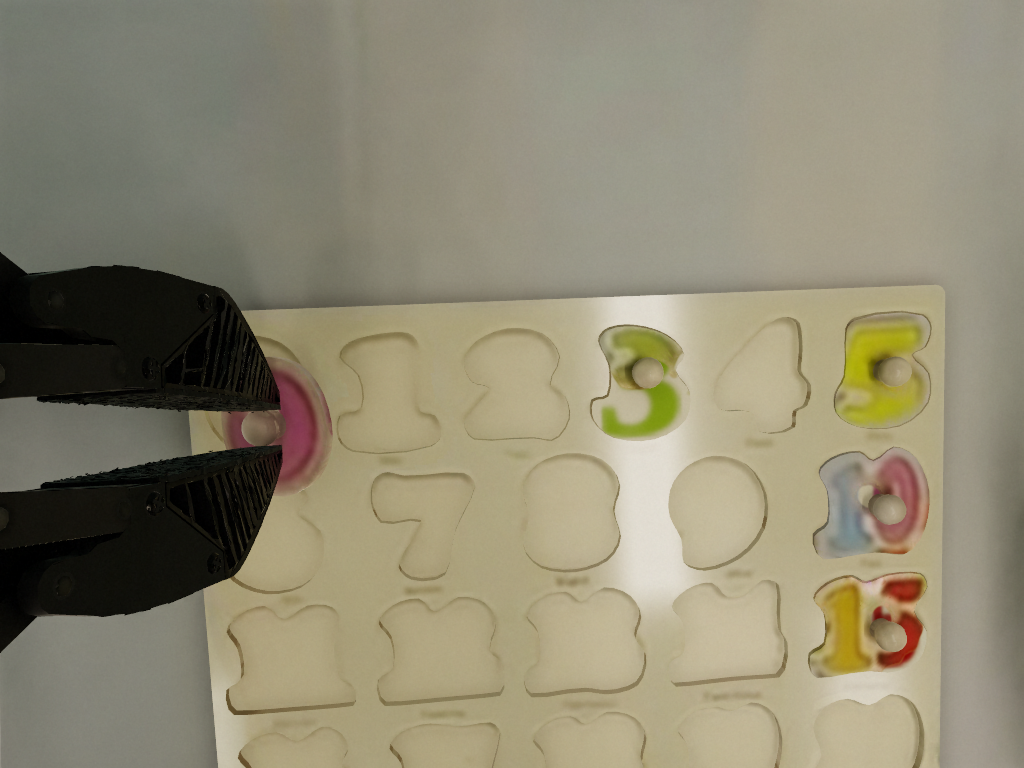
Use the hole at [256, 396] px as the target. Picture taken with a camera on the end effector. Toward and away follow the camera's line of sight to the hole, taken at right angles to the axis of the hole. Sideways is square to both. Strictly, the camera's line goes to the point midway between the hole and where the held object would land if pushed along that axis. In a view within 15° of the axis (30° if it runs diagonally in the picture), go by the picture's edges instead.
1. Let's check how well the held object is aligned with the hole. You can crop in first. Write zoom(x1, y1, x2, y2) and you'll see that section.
zoom(140, 230, 440, 530)
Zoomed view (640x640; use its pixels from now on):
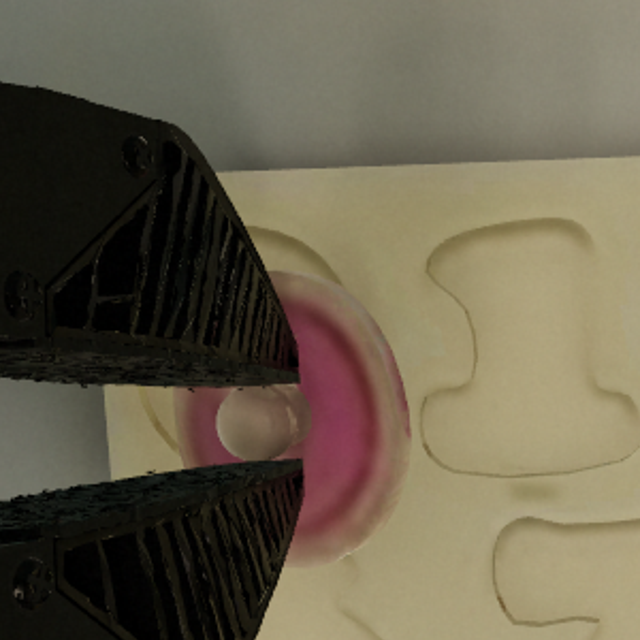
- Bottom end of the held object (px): [292, 418]
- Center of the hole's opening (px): [247, 354]
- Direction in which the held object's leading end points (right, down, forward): [0.28, -0.10, 0.95]
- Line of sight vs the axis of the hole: 20°
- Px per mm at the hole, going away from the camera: 5.7
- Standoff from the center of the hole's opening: 35.6 mm
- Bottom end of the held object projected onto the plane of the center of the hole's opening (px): [357, 388]

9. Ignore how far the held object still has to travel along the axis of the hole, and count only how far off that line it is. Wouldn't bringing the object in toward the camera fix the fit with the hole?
No

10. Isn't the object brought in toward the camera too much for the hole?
Yes

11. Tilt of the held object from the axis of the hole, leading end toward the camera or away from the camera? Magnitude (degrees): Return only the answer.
Toward, 18°

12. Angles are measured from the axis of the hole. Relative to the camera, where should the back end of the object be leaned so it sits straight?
Toward the camera
